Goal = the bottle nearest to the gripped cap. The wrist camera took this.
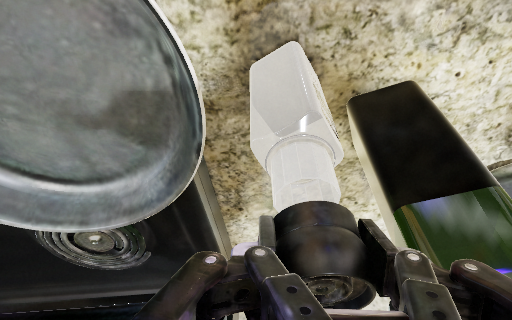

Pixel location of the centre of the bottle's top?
[306, 200]
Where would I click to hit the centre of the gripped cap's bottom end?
[312, 227]
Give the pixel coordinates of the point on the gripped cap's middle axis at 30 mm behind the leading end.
[320, 279]
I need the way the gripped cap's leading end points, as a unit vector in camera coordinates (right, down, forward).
[0.00, -0.68, 0.74]
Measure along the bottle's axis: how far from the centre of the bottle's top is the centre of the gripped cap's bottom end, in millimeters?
21.5 mm
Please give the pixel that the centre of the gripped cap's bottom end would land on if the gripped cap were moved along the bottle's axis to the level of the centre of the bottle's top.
[306, 197]
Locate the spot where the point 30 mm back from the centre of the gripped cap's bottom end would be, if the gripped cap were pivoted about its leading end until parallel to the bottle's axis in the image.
[321, 279]
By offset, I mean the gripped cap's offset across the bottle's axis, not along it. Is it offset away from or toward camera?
Toward
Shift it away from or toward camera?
Away
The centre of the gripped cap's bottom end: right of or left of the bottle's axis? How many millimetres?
right, 0.3 mm
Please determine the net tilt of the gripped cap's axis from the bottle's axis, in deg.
1°
